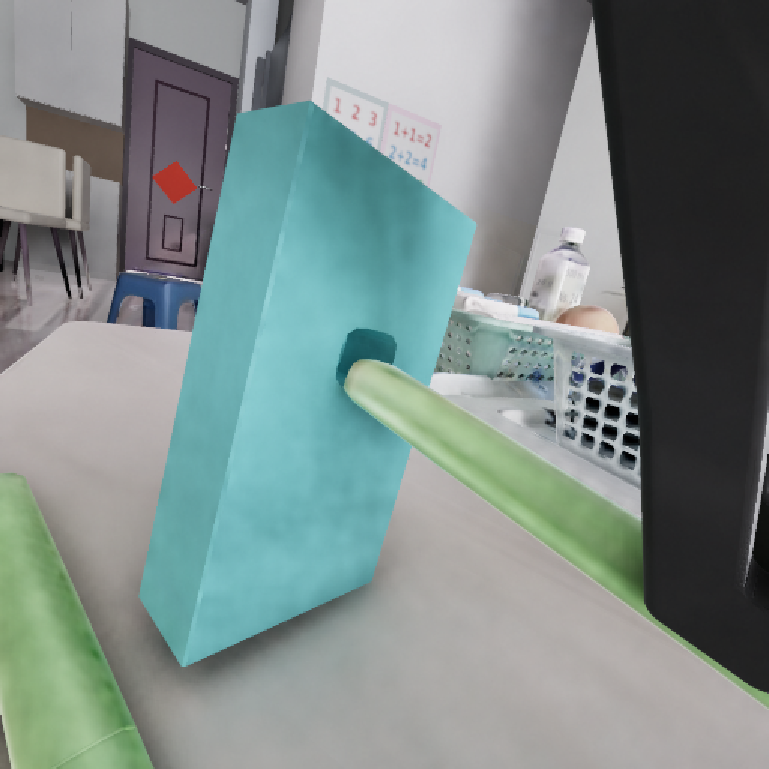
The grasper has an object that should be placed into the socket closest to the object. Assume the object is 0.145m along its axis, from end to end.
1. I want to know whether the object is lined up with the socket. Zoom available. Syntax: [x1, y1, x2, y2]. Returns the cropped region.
[250, 250, 630, 630]
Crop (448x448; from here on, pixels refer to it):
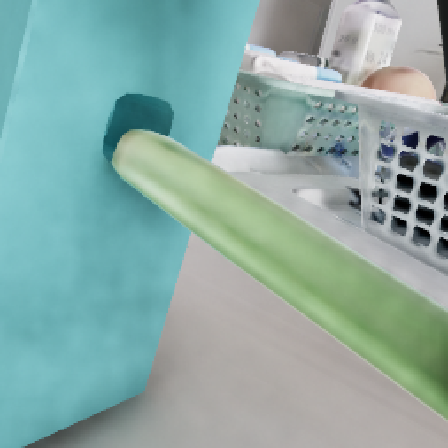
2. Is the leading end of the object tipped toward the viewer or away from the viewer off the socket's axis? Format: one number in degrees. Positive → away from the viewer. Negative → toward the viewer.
-7.3
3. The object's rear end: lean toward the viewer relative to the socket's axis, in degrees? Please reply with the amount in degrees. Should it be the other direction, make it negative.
-7.3
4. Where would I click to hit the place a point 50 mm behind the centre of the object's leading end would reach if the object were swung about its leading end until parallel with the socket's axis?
[393, 254]
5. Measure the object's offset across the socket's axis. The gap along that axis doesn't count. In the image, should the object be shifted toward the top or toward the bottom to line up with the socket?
Toward the top
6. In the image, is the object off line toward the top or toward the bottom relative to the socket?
Toward the bottom
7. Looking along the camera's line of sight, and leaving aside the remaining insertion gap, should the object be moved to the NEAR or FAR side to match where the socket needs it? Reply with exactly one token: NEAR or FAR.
FAR
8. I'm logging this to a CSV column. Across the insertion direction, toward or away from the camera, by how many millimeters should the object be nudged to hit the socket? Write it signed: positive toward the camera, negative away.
-4
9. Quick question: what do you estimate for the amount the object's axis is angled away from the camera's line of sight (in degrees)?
56.6°
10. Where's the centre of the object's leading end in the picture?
[132, 147]
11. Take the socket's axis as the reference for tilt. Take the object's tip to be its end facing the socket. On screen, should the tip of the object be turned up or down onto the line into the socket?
down
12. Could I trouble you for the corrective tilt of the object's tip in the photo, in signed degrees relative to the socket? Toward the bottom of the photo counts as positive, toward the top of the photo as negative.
+10.1°
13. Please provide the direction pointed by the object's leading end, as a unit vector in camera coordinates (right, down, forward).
[-0.72, -0.48, 0.50]
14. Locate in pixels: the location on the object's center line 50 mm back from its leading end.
[371, 310]
